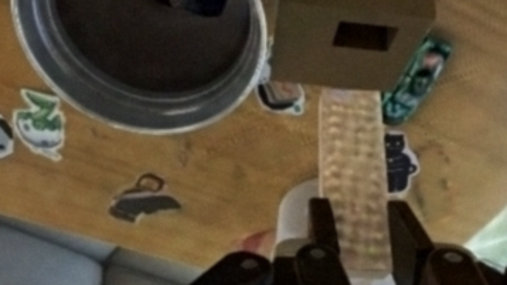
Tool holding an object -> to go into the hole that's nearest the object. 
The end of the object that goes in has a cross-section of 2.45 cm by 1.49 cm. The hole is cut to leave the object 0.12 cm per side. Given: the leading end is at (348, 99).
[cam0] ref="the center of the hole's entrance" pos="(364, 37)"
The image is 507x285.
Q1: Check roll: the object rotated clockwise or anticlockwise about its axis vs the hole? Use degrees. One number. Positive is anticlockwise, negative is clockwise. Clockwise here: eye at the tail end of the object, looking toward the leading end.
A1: 5

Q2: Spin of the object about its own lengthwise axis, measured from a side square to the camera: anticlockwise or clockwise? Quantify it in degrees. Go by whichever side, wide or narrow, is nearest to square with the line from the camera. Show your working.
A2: Across its leading end, its midline runs from (319, 98) to (376, 100)
Square to the camera, that would run from (319, 101) to (377, 97)
So it's rolled about 9° clockwise
=> clockwise, 9 degrees

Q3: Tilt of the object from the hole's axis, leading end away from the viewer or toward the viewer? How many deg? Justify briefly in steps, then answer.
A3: If it were straight, the object would be seen about 58° from end-on
It's seen about 56° from end-on
Its tail end leans 58 - 56 = 2° toward the viewer, so its leading end points away from the viewer
=> away, 2 degrees

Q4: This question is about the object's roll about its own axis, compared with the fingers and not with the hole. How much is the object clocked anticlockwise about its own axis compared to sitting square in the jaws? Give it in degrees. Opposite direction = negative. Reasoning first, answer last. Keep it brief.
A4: Across its leading end, its midline runs from (319, 98) to (376, 100)
Square in the fingers, that would run from (320, 98) to (376, 100)
So it's rolled about 1° anticlockwise
=> 1

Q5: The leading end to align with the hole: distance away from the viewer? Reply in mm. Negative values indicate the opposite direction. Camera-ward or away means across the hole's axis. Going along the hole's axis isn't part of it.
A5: -0.5
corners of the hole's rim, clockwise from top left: (339, 21), (399, 27), (387, 51), (331, 45)
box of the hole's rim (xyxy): [331, 21, 399, 51]
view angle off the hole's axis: 50 degrees
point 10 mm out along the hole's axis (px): (364, 54)
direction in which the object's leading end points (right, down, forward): [0.04, -0.89, 0.45]
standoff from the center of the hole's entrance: 32.8 mm
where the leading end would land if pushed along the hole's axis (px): (348, 38)
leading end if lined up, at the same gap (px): (365, 98)
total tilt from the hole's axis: 3 degrees
